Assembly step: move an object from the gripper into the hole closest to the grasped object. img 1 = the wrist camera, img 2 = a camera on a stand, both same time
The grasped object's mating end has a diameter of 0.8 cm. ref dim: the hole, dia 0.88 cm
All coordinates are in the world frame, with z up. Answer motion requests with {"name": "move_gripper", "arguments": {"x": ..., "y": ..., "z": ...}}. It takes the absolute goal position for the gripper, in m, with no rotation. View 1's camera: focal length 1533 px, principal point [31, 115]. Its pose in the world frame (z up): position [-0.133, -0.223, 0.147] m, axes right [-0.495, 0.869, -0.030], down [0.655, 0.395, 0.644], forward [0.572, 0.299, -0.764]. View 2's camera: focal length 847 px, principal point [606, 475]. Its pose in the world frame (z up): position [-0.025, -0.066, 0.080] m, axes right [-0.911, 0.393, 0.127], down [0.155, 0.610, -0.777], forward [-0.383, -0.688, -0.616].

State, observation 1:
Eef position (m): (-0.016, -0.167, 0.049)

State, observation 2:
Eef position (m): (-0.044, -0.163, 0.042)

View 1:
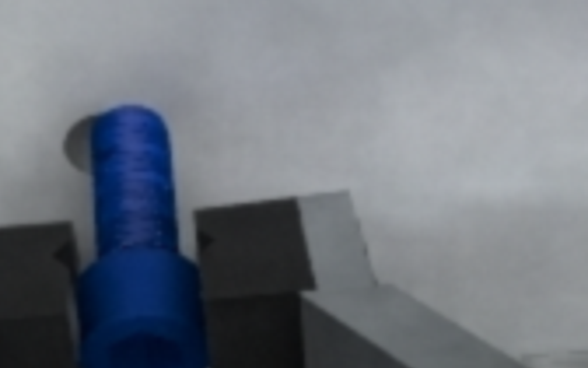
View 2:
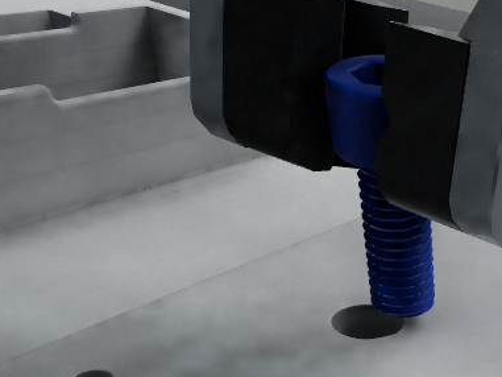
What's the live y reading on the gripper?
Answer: -0.163 m
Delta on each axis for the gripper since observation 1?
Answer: (-0.028, 0.004, -0.007)
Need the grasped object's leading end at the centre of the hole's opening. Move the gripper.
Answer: {"name": "move_gripper", "arguments": {"x": -0.039, "y": -0.163, "z": 0.040}}
